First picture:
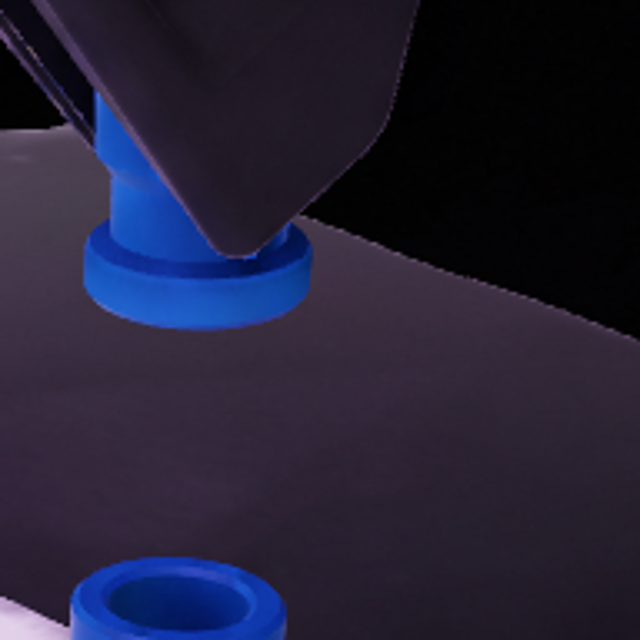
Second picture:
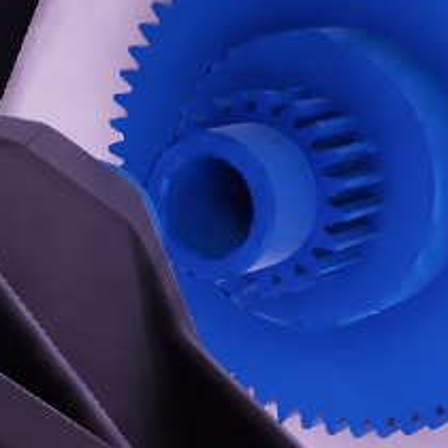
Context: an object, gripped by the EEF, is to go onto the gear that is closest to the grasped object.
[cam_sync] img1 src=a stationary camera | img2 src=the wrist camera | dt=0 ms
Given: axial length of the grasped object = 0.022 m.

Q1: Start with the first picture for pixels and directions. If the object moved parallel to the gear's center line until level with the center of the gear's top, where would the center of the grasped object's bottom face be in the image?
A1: [176, 597]
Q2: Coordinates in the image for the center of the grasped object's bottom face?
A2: [196, 289]
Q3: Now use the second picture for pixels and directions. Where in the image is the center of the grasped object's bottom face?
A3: [91, 237]
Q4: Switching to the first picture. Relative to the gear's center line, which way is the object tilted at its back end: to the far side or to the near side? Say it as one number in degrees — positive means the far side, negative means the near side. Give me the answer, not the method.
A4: -6.2
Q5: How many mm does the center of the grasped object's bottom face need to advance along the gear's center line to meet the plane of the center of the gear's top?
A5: 22 mm
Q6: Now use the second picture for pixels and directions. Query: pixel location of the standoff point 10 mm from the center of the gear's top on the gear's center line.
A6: [156, 218]
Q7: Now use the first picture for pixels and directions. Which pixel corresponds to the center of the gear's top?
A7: [178, 597]
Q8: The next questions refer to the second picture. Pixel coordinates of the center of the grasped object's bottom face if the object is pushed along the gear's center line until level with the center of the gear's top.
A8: [206, 207]
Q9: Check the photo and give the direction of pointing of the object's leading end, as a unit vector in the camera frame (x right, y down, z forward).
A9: [0.43, -0.01, 0.90]
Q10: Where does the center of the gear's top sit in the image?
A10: [205, 206]
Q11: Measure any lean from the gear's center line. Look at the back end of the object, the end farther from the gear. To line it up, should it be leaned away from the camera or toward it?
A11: Away
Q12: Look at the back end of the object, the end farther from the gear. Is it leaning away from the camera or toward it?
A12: Toward it
